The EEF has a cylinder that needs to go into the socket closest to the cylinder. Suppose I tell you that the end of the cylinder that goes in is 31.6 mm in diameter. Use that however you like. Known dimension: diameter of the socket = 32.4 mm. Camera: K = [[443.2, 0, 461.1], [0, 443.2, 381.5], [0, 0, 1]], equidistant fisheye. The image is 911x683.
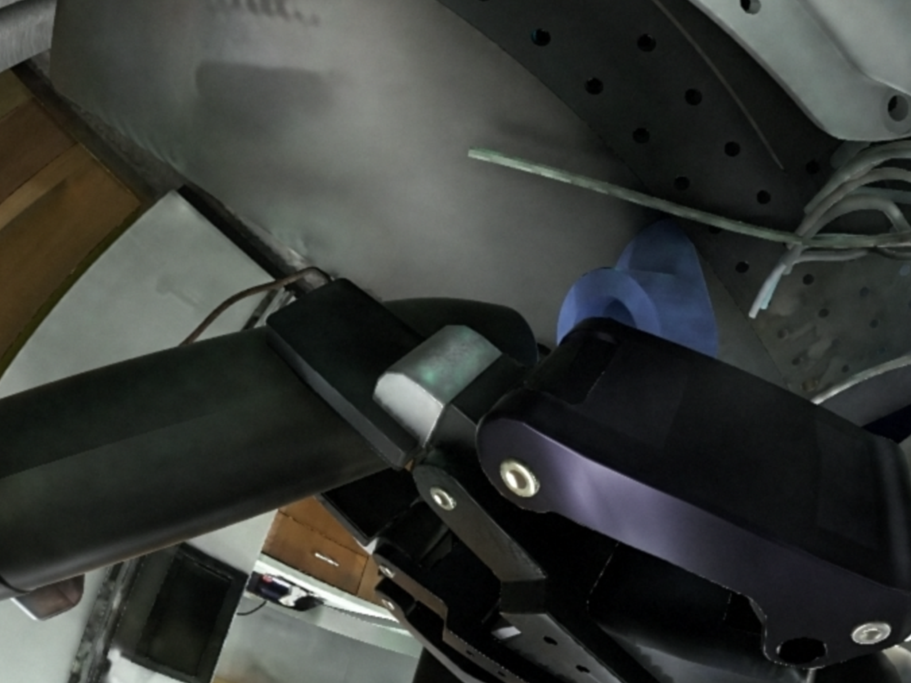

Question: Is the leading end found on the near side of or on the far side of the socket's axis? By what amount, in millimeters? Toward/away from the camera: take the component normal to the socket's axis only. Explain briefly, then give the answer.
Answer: Leading end at (510, 347), socket at (602, 342)
Gap along the axis ≈ 37.9 mm
Pushed straight in, it lands at (602, 341)
Its miss has a component of 0.7 px to the far side
Scale that way ≈ 2.05 px/mm
Offset = 0.7 / 2.05 = 0.3 mm
Answer: 0.3 mm to the far side
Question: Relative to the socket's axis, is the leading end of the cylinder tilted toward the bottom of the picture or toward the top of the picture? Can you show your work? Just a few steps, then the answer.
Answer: Leading end at (510, 347)
50 mm back along its center line: (350, 392)
If it were straight, that would be at (338, 360)
The difference has a component of 32.6 px toward the bottom of the picture
At about 4.17 px/mm, that's 32.6 / 4.17 = 7.8 mm
Its rear end leans asin(7.8 / 50) = 9° that way, so its leading end points toward the top of the picture
Answer: Up
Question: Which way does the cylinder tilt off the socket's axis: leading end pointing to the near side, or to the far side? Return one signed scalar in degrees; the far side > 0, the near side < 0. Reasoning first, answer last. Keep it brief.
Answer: If it were straight, the cylinder would be seen about 57° from end-on
It's seen about 50° from end-on
Its rear end leans 57 - 50 = 7° to the near side, so its leading end points to the far side
Answer: +7
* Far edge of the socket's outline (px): (571, 344)
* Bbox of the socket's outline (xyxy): [571, 294, 638, 389]
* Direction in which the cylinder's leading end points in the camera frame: [0.80, -0.25, 0.54]
